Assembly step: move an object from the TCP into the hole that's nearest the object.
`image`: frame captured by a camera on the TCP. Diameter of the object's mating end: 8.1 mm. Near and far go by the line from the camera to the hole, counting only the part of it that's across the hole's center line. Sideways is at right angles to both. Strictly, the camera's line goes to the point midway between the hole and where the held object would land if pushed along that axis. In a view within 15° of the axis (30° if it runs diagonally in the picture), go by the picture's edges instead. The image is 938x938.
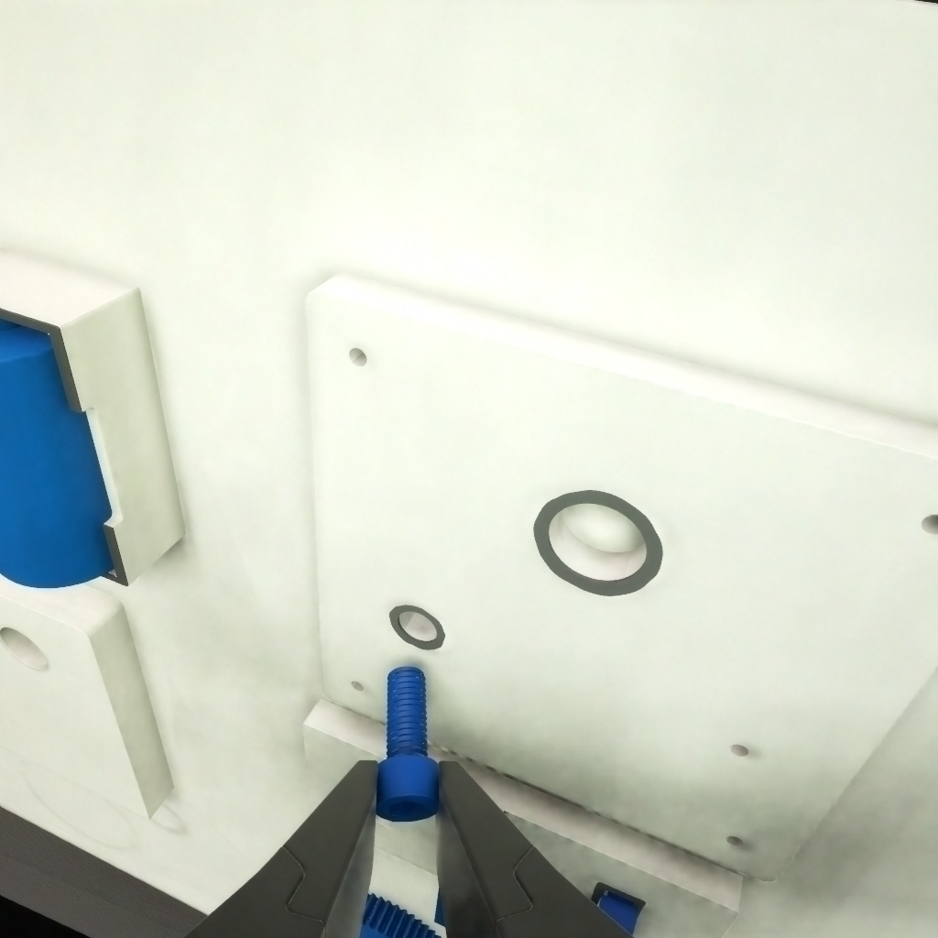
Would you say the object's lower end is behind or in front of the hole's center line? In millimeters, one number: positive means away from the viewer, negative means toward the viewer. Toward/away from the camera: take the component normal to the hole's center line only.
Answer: 9.4

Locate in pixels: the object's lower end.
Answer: (406, 676)

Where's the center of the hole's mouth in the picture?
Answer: (417, 627)

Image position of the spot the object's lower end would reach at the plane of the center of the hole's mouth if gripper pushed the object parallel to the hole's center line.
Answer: (417, 658)

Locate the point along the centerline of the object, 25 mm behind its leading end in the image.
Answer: (407, 793)

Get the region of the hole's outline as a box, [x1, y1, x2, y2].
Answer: [398, 611, 436, 643]

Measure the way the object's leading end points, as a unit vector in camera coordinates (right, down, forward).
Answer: [-0.07, -0.70, 0.71]

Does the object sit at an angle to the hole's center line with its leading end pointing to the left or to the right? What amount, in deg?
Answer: Left, 27 degrees

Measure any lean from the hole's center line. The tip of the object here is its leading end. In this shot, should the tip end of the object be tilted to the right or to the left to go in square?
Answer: It should be tilted to the right.
